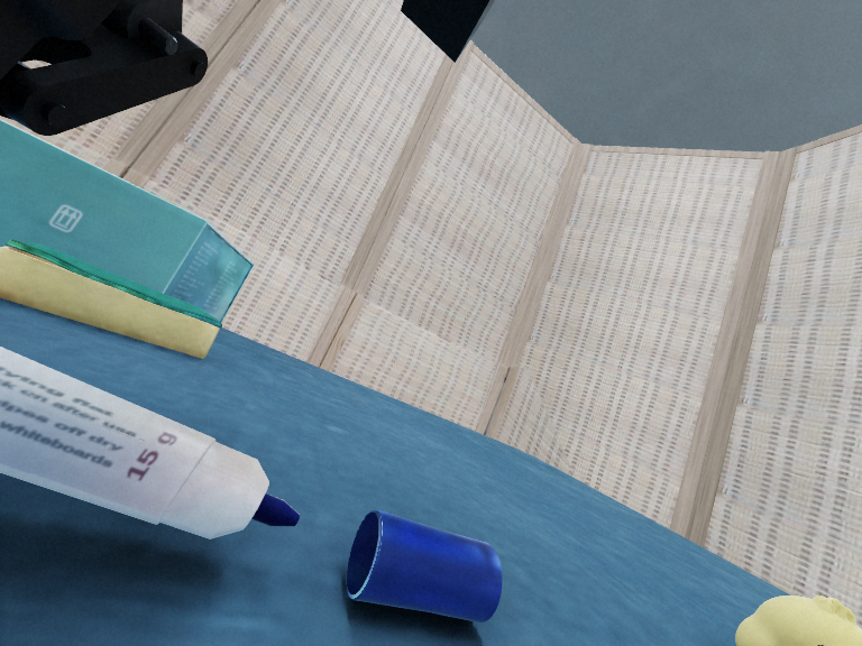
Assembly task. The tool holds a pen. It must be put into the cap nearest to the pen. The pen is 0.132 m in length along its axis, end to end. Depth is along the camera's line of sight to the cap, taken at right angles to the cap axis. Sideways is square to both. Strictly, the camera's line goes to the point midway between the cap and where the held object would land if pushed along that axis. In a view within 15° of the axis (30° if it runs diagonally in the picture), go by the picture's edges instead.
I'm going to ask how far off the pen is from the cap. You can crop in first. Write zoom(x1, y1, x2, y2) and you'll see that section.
zoom(170, 326, 490, 646)
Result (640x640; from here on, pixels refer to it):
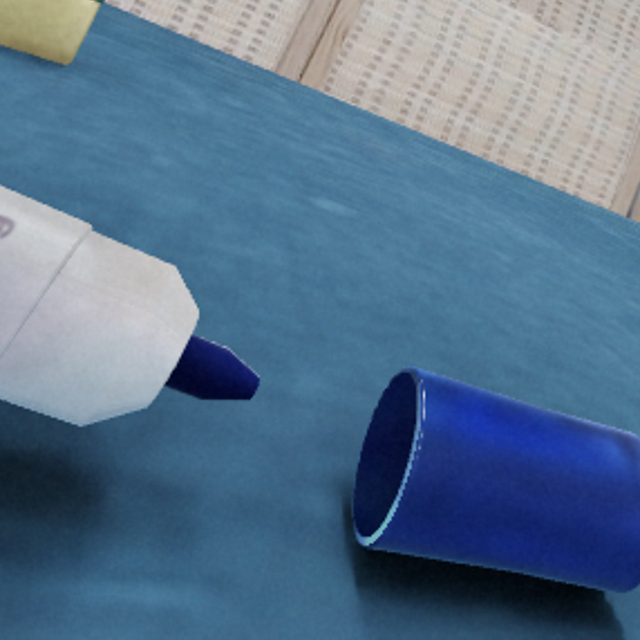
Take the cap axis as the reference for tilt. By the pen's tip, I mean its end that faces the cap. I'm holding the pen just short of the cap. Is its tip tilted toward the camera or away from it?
Away from the camera.
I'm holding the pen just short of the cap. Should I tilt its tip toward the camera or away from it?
Toward the camera.
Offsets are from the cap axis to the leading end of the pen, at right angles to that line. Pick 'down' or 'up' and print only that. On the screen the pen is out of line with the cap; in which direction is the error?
up
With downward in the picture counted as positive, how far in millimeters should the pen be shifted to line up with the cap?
+2.1 mm
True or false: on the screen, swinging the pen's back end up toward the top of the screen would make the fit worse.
True
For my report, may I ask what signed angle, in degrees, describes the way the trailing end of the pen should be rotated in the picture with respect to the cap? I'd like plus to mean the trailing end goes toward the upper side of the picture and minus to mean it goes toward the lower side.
-5°
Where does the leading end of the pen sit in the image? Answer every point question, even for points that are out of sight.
(254, 388)
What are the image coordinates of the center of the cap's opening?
(385, 449)
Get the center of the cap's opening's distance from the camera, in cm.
8.2 cm
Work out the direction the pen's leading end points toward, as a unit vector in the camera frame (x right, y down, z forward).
[0.80, 0.53, 0.29]
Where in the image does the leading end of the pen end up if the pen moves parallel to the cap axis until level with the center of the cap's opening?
(395, 425)
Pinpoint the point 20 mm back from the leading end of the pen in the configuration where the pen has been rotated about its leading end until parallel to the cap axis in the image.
(26, 329)
